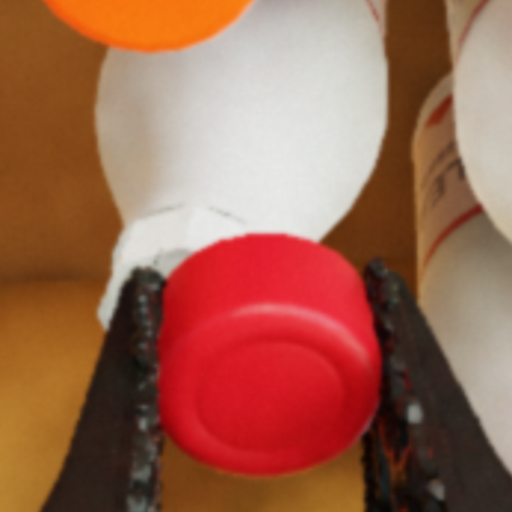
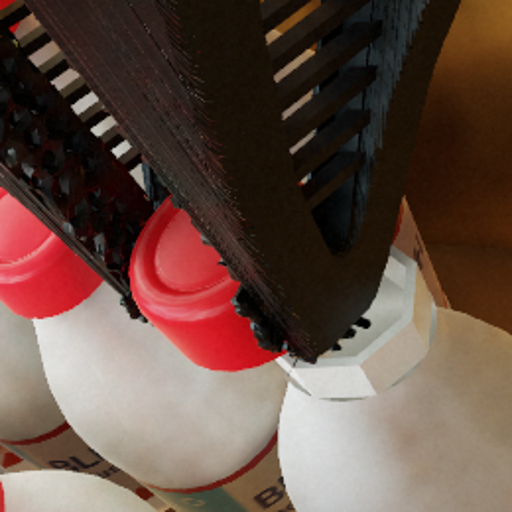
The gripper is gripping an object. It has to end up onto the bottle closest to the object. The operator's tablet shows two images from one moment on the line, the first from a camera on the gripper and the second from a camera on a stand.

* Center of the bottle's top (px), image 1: [183, 320]
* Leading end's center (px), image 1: [261, 324]
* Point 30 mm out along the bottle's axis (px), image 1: [139, 484]
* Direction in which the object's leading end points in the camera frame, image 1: [-0.07, -0.54, 0.84]
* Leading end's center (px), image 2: [253, 288]
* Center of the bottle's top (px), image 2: [333, 299]
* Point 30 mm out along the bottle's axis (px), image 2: [267, 186]
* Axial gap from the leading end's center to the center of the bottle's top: 3.1 mm
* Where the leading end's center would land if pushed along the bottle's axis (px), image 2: [260, 297]
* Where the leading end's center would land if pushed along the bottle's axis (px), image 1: [264, 310]

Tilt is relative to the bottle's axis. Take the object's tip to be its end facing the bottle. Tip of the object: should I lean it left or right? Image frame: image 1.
Right.

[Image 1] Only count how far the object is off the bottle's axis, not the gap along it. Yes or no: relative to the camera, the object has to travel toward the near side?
No

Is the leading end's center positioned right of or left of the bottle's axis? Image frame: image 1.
Right

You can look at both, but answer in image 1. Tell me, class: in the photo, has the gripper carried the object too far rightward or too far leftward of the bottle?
It has carried it too far rightward.

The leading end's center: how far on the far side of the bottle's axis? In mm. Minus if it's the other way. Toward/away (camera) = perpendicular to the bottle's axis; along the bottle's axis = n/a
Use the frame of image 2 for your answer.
7.3

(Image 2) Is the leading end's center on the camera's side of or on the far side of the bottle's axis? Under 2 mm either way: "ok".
Far side
